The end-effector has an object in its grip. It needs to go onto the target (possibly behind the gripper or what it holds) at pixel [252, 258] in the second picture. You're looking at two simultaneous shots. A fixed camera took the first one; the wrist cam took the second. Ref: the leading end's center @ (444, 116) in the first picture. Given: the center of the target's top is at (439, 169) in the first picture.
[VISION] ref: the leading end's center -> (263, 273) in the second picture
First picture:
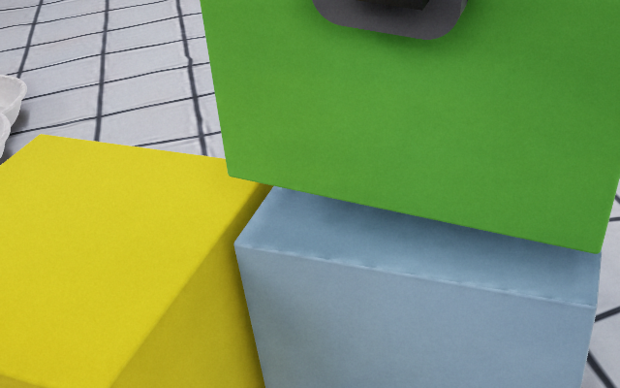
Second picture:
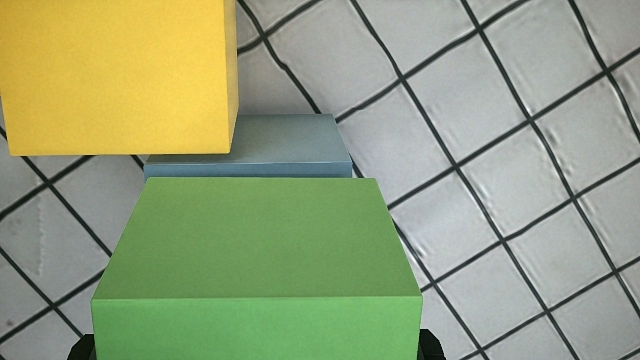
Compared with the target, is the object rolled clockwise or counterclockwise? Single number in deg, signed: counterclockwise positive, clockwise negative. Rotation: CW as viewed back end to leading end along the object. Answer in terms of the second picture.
-1

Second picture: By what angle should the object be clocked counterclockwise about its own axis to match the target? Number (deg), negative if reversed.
+1

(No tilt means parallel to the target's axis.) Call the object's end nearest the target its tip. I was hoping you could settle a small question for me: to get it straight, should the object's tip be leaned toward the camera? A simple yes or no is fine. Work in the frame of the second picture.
No

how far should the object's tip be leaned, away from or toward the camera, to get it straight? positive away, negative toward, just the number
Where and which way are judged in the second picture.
+3°
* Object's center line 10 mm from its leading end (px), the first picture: (446, 75)
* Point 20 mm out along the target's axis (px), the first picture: (439, 89)
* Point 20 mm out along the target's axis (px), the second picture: (250, 286)
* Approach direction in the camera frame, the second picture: [-0.08, -0.33, 0.94]
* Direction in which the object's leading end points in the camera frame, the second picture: [-0.07, -0.38, 0.92]
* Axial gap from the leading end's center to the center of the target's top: 11.4 mm
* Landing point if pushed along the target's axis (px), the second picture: (263, 258)
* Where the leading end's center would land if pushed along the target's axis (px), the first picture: (443, 160)

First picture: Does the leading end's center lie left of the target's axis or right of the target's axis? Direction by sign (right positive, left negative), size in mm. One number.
+0.9

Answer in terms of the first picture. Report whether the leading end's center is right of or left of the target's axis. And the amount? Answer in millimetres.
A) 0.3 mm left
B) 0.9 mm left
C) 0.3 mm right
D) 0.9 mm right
D
